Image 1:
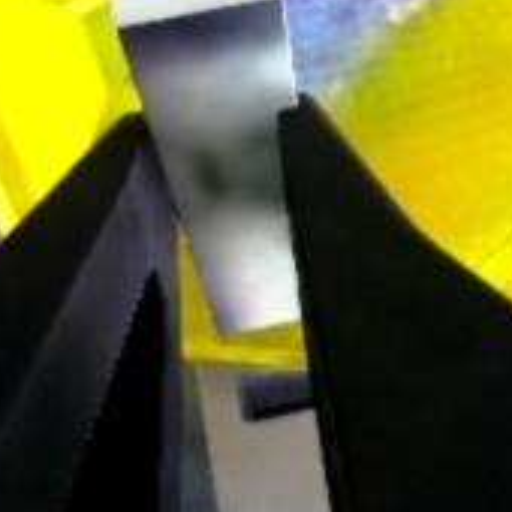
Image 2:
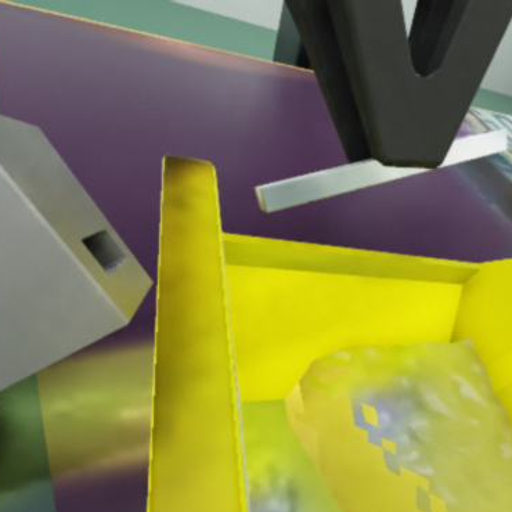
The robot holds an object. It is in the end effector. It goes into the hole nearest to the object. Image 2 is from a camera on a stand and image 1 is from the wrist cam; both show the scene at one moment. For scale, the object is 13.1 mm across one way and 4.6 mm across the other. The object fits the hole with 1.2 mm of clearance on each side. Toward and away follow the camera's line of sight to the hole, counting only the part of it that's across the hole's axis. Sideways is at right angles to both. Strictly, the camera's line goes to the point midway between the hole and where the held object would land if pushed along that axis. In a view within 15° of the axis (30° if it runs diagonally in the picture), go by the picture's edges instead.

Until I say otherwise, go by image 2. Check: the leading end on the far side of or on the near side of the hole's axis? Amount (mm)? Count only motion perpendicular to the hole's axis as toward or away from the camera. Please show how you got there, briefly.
Leading end at (260, 199), hole at (107, 250)
Gap along the axis ≈ 30.5 mm
Pushed straight in, it lands at (122, 268)
Its miss has a component of 1.8 px to the far side
Scale that way ≈ 1.64 px/mm
Offset = 1.8 / 1.64 = 1.1 mm
=> 1.1 mm to the far side

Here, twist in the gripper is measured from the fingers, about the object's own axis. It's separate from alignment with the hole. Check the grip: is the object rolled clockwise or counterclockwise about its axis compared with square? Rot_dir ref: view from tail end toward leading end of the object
Counterclockwise

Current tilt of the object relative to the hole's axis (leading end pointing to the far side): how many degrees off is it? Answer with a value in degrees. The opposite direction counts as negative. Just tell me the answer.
-1

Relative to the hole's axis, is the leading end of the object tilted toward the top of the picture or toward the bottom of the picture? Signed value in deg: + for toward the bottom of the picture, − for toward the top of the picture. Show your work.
Leading end at (260, 199)
50 mm back along its center line: (469, 146)
If it were straight, that would be at (463, 97)
The difference has a component of 48.4 px toward the bottom of the picture
At about 4.83 px/mm, that's 48.4 / 4.83 = 10.0 mm
Its tail end leans asin(10.0 / 50) = 12° that way, so its leading end points toward the top of the picture
=> -12
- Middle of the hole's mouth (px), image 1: (290, 387)
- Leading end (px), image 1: (266, 307)
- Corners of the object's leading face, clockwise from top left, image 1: (210, 301), (316, 279), (324, 313), (215, 337)
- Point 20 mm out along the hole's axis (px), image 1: (284, 359)
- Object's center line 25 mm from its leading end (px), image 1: (242, 196)
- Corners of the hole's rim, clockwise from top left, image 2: (80, 239), (105, 229), (127, 259), (109, 275)
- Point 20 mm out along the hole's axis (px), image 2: (202, 203)
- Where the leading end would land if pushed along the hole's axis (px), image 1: (279, 360)
